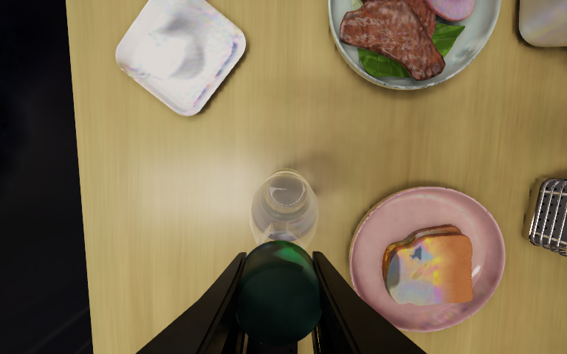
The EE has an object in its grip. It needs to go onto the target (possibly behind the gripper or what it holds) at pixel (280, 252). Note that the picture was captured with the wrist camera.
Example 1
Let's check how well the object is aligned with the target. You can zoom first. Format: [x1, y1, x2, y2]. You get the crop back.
[190, 210, 320, 340]
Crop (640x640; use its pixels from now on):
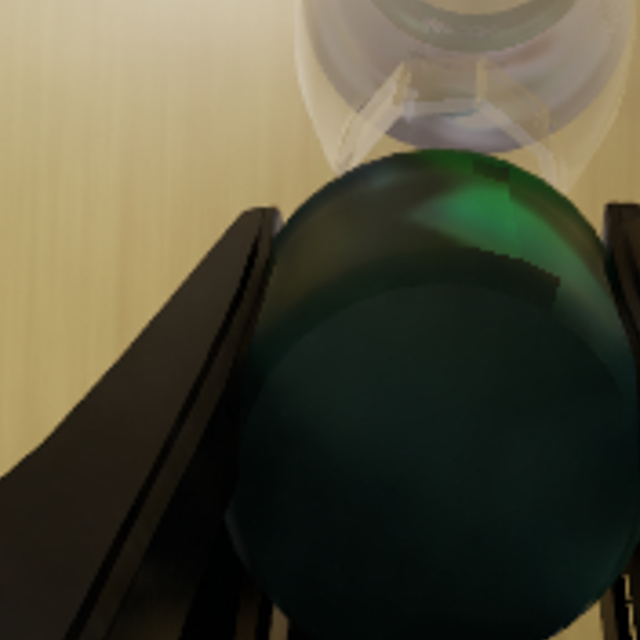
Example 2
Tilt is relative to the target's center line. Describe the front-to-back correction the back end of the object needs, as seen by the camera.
Leaning away from the camera
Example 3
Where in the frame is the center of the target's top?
(447, 206)
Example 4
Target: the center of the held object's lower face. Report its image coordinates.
(436, 334)
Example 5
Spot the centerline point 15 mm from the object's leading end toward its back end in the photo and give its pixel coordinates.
(439, 446)
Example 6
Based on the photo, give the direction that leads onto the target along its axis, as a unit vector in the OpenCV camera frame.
[0.03, -0.10, 0.99]
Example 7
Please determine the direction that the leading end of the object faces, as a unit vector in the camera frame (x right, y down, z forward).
[-0.04, -0.07, 1.00]
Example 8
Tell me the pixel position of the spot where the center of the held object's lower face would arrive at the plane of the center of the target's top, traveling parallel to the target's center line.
(448, 205)
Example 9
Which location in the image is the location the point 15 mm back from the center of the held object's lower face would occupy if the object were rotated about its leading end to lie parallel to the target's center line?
(425, 453)
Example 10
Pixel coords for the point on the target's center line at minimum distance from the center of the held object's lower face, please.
(435, 335)
